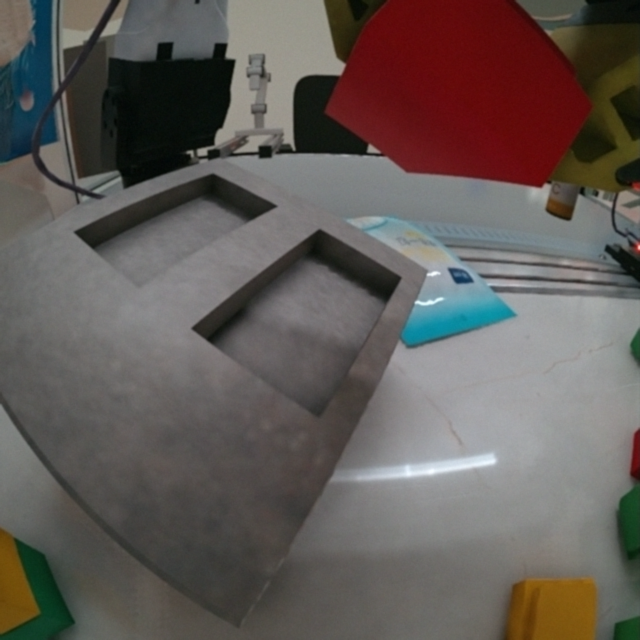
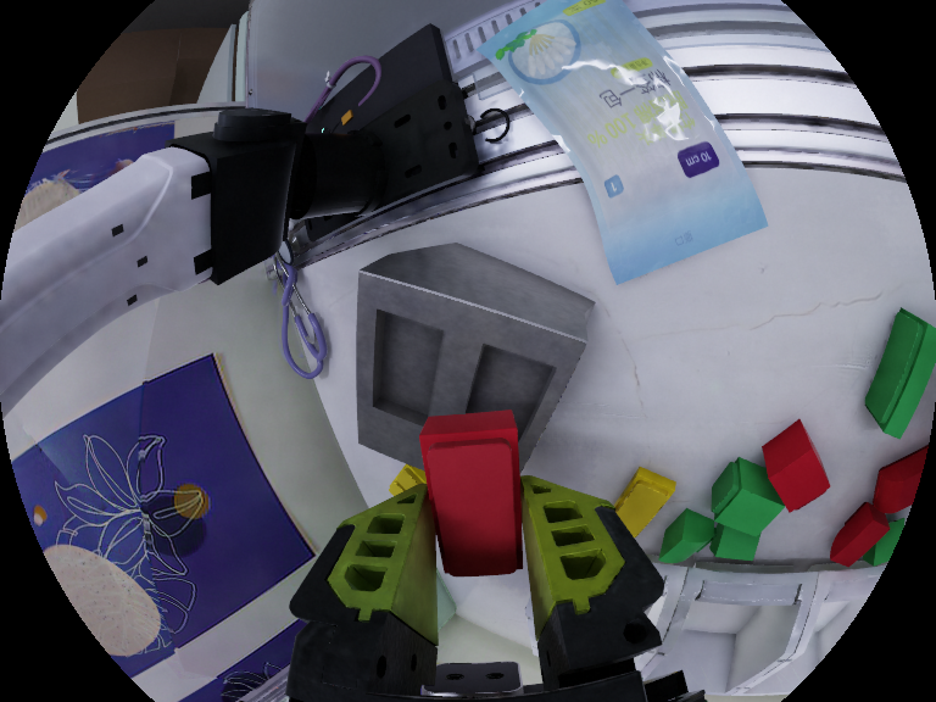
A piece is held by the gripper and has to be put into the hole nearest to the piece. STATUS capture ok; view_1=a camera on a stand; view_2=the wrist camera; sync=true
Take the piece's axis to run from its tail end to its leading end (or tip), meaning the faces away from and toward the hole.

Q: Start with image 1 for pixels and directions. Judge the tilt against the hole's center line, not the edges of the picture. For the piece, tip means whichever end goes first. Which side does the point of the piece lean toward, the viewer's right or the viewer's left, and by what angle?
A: The viewer's left, 12°
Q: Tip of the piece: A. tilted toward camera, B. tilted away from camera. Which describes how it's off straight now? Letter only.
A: A
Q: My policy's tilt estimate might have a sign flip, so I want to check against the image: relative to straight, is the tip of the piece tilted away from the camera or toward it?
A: The tip is tilted toward the camera.
